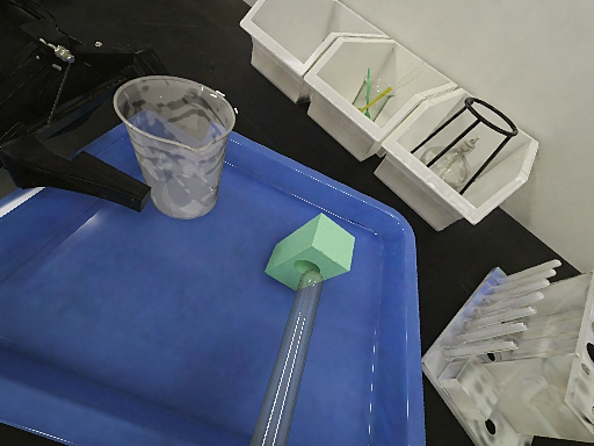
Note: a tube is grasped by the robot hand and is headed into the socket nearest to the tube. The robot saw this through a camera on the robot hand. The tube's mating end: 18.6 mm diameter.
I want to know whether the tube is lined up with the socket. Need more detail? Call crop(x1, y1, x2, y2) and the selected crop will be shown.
crop(220, 240, 350, 370)
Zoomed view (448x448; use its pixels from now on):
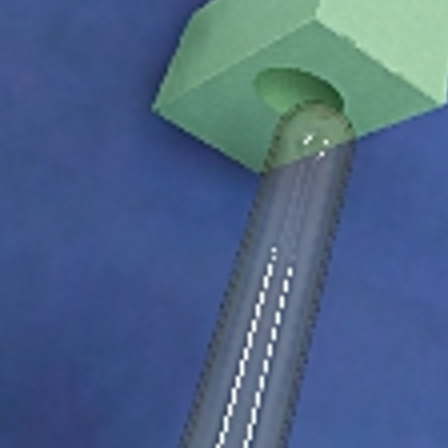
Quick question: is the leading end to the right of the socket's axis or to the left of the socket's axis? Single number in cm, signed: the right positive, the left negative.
0.66
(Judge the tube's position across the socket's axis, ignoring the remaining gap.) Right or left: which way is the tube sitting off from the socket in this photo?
right
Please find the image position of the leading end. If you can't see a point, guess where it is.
(323, 107)
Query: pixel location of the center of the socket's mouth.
(297, 94)
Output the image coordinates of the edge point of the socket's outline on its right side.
(343, 108)
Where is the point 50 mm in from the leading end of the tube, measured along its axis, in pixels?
(265, 325)
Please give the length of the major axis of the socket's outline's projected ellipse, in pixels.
94 px
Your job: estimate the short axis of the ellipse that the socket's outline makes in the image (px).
47 px
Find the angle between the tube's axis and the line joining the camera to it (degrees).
61°
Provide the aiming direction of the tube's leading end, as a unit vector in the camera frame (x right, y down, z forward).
[0.27, -0.73, 0.63]
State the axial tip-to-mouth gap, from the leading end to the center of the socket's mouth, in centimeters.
0.11 cm
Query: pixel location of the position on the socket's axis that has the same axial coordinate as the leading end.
(296, 98)
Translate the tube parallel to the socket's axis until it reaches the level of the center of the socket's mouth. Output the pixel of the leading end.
(324, 103)
